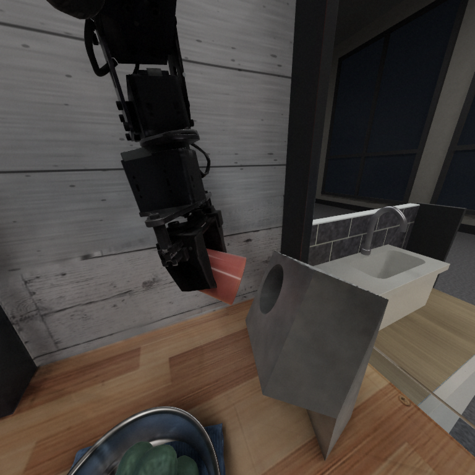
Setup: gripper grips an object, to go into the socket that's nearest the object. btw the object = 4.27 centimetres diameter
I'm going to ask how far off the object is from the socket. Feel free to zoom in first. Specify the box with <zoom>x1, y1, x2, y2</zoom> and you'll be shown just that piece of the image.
<zoom>190, 250, 300, 360</zoom>
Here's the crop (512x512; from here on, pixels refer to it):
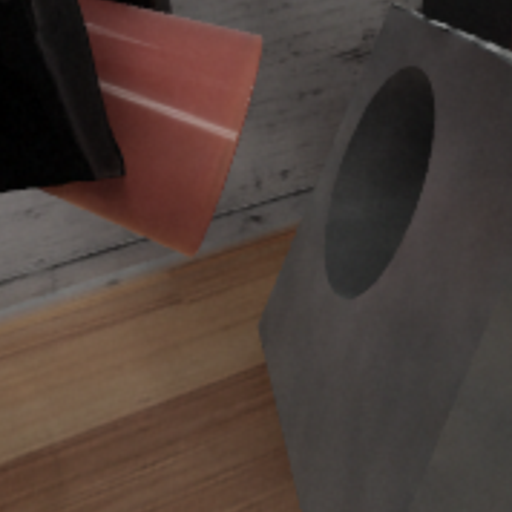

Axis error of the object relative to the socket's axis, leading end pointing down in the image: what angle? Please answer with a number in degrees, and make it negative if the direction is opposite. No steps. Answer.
-3

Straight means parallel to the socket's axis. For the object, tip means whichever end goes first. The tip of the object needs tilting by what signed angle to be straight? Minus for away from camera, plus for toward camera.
-6°

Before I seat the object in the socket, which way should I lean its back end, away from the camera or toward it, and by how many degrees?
Toward the camera, by 6 degrees.

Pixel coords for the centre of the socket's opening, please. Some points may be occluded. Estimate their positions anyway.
[375, 177]

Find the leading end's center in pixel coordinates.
[227, 143]

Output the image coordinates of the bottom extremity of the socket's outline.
[336, 295]

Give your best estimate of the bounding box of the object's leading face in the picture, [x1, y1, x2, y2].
[191, 36, 263, 257]

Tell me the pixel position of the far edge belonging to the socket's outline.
[340, 165]

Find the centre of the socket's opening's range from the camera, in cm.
17.5 cm

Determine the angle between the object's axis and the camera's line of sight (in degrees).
85

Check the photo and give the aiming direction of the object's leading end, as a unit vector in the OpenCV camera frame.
[0.95, 0.32, 0.00]

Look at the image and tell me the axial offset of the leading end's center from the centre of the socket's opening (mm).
30

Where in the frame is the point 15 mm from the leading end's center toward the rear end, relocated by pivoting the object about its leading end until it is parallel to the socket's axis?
[154, 115]

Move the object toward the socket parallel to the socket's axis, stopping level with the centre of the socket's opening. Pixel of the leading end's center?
[369, 197]
